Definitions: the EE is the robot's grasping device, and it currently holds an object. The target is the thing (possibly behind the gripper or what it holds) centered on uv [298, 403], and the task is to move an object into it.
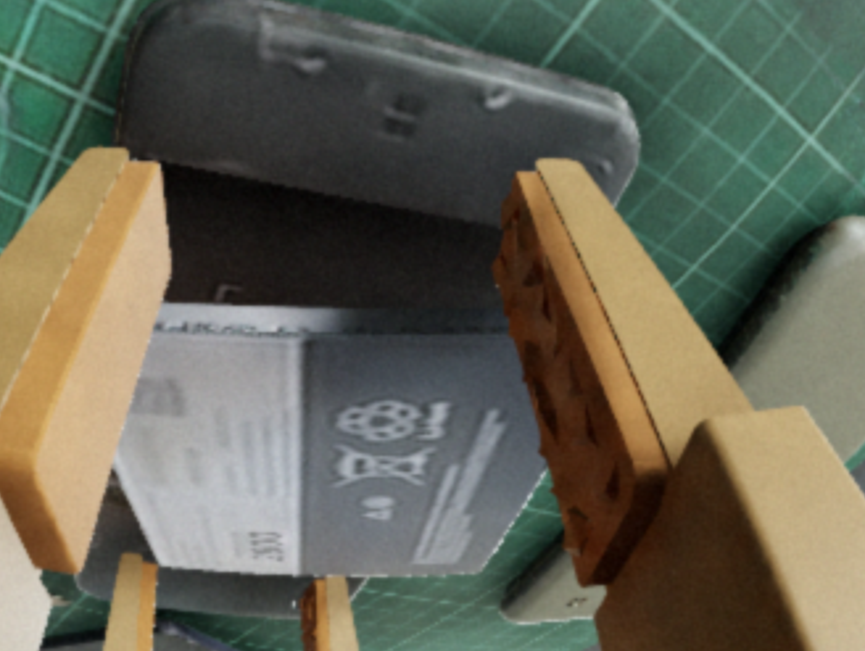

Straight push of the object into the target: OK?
No. Tilt the object's back end 5° to the right and 7° toward the viewer, pivoting on its leading end. Turn it 14° clockwise, as seen from its back end. Shift the object 3.7 mm to the left and 4.0 mm away from the viewer. Then push it straight in.

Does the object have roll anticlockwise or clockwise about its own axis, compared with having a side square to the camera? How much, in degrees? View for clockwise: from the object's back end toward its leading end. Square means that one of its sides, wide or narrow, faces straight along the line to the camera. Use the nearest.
2° clockwise
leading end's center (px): [328, 470]
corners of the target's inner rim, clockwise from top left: [131, 153], [586, 241], [395, 534], [89, 502]
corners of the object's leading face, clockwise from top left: [57, 284], [620, 303], [479, 556], [161, 548]
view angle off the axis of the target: 51°
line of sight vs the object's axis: 64°
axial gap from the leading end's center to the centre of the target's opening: 16.0 mm
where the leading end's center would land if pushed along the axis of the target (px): [320, 385]
